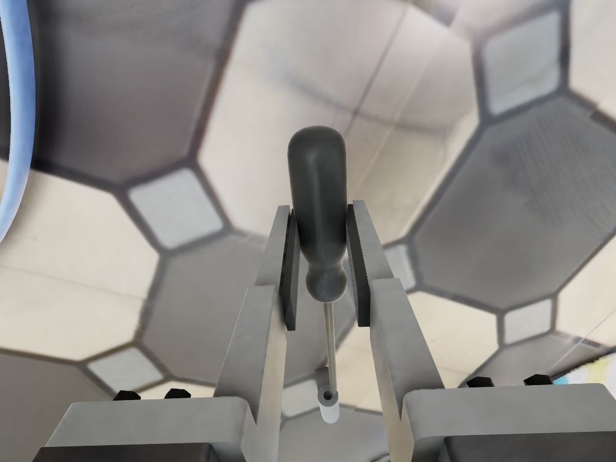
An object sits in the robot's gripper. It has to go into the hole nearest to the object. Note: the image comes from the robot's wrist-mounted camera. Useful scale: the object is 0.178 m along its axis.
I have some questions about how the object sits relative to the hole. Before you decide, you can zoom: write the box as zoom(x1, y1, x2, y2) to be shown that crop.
zoom(280, 340, 380, 440)
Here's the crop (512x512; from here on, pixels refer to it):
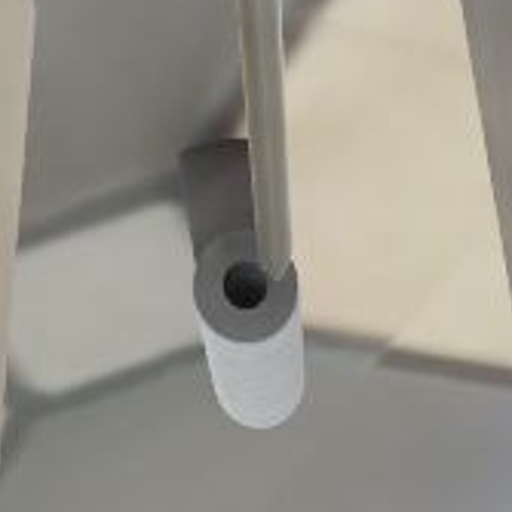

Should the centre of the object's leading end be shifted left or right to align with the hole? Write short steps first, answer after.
Leading end at (277, 276), hole at (245, 284)
Gap along the axis ≈ 3.6 mm
Pushed straight in, it lands at (278, 284)
Its miss has a component of 33.0 px right
Scale that way ≈ 7.86 px/mm
Offset = 33.0 / 7.86 = 4.2 mm
Final answer: left

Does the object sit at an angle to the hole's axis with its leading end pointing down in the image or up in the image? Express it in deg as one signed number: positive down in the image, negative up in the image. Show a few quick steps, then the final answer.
Leading end at (277, 276)
50 mm back along its center line: (263, 77)
If it were straight, that would be at (264, 136)
The difference has a component of 60.9 px up in the image
At about 9.71 px/mm, that's 60.9 / 9.71 = 6.3 mm
Its tail end leans asin(6.3 / 50) = 7° that way, so its leading end points down in the image
Final answer: 7

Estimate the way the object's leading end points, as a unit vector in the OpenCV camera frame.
[0.08, 0.74, 0.66]
